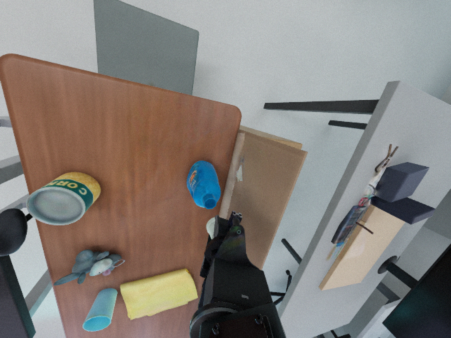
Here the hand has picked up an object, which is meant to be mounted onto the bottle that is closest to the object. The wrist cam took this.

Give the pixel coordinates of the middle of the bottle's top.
[210, 203]

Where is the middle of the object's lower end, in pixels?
[215, 224]

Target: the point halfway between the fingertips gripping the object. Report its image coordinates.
[219, 230]

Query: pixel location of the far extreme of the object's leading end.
[217, 231]

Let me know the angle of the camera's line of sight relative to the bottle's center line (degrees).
36°

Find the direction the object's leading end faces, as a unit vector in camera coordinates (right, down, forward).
[-0.28, -0.30, 0.91]

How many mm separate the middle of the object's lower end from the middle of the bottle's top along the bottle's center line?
Hard to tell from this far: roughly 27 to 52 mm. A closer look would help.

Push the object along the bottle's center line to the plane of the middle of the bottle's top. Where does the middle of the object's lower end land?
[210, 211]

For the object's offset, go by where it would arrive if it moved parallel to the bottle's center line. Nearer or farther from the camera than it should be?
farther

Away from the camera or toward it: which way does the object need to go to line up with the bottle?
toward
